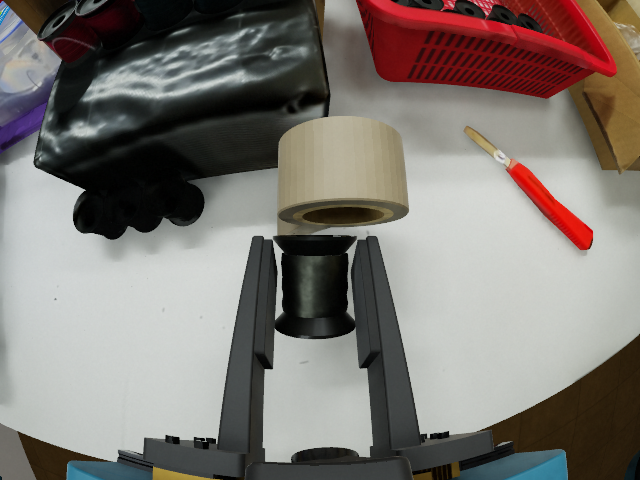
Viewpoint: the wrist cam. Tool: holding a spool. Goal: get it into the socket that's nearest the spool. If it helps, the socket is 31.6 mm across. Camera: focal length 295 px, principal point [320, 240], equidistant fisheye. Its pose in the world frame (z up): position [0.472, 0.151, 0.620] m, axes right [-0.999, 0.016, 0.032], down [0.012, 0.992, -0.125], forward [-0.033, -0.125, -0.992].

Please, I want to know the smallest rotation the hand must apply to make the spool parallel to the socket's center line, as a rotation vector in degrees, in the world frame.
[9, 0, 1]
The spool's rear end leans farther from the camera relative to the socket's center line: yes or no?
Yes
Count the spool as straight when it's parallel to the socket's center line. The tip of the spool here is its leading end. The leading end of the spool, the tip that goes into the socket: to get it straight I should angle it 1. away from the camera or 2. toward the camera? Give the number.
1
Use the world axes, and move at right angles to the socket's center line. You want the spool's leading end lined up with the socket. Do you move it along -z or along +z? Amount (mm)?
-z, 3.7 mm
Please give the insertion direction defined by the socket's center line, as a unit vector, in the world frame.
[0.00, -1.00, 0.00]
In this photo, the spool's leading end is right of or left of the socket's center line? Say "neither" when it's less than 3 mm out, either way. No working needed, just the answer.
Left
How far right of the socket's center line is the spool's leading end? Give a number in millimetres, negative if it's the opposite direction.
-10.8
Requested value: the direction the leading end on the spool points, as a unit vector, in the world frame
[-0.01, -0.99, 0.16]
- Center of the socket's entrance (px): [343, 216]
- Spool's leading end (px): [314, 235]
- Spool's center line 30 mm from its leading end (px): [314, 314]
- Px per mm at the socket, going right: 2.6
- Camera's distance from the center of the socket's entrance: 11.4 cm
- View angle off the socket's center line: 78°
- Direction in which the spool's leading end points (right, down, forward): [0.00, -1.00, -0.03]
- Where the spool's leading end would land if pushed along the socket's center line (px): [314, 214]
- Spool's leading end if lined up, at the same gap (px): [343, 236]
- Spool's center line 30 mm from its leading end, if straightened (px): [316, 317]
